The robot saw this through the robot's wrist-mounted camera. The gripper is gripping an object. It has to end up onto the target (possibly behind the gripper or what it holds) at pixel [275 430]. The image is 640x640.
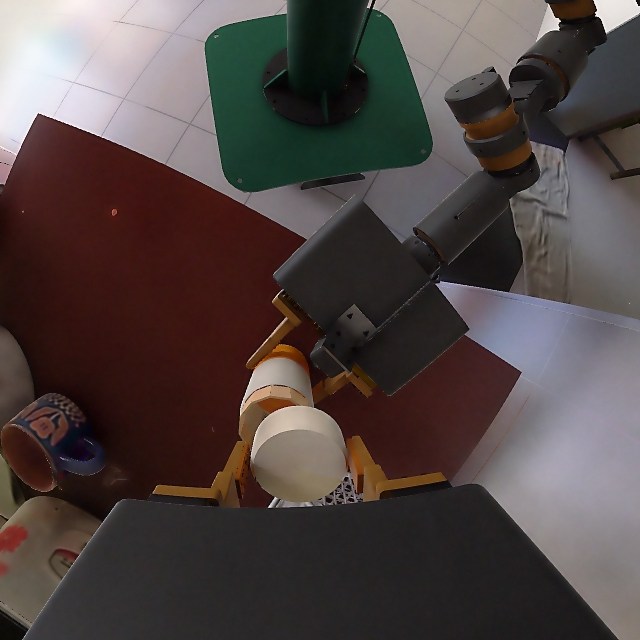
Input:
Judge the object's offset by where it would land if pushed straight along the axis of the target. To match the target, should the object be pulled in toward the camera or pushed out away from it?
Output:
Pushed out
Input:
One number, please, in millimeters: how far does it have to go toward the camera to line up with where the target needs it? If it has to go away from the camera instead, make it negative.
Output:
-1 mm
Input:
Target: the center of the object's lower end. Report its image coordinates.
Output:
[298, 445]
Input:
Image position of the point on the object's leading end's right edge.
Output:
[343, 446]
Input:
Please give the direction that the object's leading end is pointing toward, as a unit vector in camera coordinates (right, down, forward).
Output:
[-0.07, -0.18, 0.98]
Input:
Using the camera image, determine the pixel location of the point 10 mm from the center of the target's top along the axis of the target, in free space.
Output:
[275, 438]
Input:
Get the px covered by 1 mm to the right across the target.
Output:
1.6
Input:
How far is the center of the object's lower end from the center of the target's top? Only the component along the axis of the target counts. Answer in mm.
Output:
19 mm
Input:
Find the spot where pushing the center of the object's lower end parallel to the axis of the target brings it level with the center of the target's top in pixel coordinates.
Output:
[298, 429]
